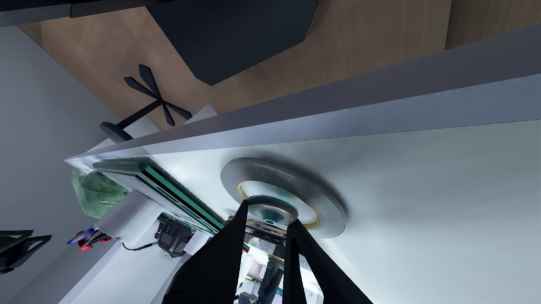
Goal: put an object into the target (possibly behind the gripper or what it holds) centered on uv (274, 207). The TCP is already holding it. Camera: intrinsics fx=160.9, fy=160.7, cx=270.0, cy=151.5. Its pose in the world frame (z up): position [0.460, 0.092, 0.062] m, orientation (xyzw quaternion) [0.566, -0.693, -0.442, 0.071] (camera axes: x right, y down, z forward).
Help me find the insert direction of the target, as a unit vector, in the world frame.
[0.00, 0.00, -1.00]
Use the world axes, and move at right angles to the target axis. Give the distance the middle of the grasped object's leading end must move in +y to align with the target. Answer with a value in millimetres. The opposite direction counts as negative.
6.8
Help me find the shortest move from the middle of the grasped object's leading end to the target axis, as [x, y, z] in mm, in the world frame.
[-16.5, 6.8, 0.0]
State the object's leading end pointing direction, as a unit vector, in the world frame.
[0.09, 0.16, -0.98]
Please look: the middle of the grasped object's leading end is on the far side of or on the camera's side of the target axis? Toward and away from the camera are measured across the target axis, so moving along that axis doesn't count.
Camera's side
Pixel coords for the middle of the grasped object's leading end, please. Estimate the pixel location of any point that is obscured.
(272, 205)
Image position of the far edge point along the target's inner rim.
(269, 219)
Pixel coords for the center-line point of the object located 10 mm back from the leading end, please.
(269, 217)
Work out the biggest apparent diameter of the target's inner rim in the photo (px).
88
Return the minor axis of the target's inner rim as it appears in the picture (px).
32
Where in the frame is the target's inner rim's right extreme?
(315, 227)
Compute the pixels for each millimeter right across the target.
1.1
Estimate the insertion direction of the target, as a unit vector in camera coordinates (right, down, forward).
[0.40, -0.69, 0.60]
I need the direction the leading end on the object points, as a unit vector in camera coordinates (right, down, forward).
[0.23, -0.75, 0.62]
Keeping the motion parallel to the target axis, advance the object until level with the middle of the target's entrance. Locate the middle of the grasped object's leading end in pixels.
(275, 198)
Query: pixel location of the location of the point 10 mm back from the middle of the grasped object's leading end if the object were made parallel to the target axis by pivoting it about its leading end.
(267, 216)
